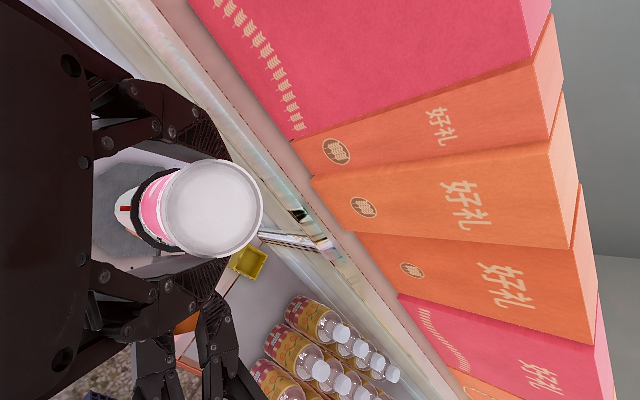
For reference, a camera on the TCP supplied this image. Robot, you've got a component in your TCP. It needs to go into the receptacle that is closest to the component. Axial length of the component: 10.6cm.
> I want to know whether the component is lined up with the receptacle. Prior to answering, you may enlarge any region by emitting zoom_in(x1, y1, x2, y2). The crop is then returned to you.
zoom_in(100, 140, 240, 280)
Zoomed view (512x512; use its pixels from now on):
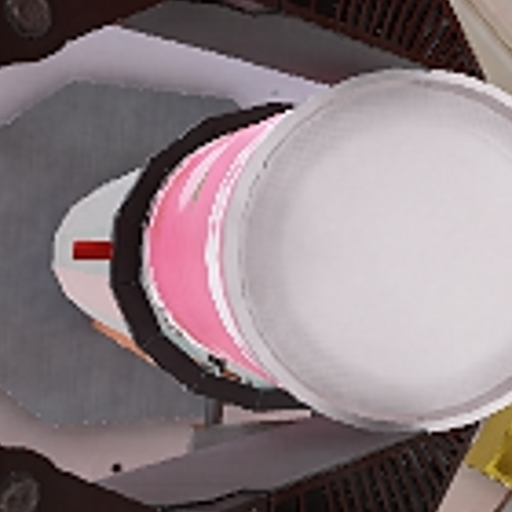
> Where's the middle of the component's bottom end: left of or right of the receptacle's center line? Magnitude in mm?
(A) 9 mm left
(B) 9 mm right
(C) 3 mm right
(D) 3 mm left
D
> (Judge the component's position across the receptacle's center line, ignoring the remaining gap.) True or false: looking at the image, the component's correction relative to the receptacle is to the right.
True
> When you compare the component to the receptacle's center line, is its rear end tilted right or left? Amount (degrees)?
left, 1°
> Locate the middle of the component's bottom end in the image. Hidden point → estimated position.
(286, 246)
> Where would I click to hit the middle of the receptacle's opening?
(297, 257)
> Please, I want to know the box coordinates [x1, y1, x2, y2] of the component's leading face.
[142, 125, 410, 368]
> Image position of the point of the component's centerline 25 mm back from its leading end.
(311, 247)
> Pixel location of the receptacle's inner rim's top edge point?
(299, 127)
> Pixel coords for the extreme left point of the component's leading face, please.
(141, 246)
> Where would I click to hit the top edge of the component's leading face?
(288, 125)
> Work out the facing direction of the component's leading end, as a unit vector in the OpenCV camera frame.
[-0.63, 0.02, 0.77]
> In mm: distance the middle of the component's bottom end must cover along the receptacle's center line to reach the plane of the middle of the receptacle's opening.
Hard to tell when looking along the axis: probably 0 to 24 mm. A look from the side would help.
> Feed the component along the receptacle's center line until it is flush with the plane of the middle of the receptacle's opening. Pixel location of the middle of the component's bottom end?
(286, 246)
